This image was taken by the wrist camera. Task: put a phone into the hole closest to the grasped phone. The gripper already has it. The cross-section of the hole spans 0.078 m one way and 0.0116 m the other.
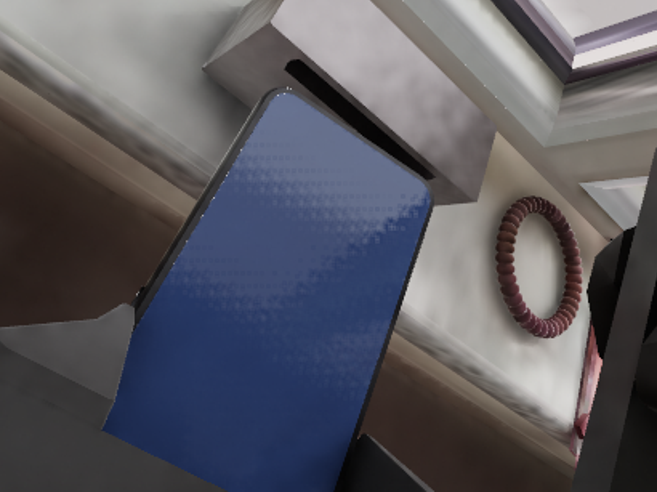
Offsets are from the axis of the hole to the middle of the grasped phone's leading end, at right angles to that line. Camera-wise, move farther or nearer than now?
Farther
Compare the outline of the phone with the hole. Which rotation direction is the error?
Counterclockwise
